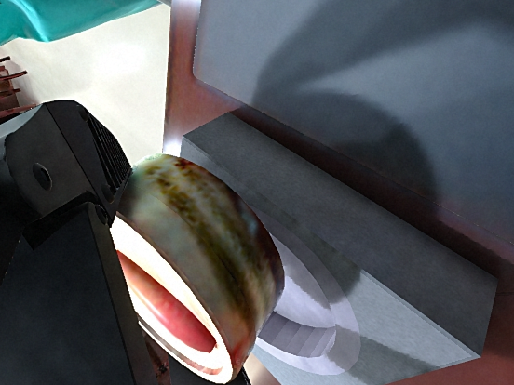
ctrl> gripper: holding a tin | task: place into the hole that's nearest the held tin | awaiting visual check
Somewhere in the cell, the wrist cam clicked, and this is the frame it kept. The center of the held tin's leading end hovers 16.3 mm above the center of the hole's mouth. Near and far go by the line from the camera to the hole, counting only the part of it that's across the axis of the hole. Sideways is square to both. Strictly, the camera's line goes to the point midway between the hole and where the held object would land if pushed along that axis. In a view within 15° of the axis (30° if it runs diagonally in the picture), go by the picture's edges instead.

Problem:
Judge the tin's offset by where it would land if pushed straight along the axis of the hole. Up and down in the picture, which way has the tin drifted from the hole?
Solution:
Up
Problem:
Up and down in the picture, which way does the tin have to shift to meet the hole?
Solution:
Down
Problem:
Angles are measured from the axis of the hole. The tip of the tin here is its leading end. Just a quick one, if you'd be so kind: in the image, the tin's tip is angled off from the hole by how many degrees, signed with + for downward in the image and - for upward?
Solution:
-5.6°
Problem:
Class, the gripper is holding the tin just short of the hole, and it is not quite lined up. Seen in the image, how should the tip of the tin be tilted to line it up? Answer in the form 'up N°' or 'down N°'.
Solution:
down 5.6°
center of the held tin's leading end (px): (195, 233)
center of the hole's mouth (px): (247, 282)
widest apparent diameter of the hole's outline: 189 px
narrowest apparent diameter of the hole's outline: 86 px
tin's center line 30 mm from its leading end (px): (144, 285)
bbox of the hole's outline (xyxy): [188, 210, 335, 357]
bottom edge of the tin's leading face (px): (271, 305)
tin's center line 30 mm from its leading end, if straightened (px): (139, 278)
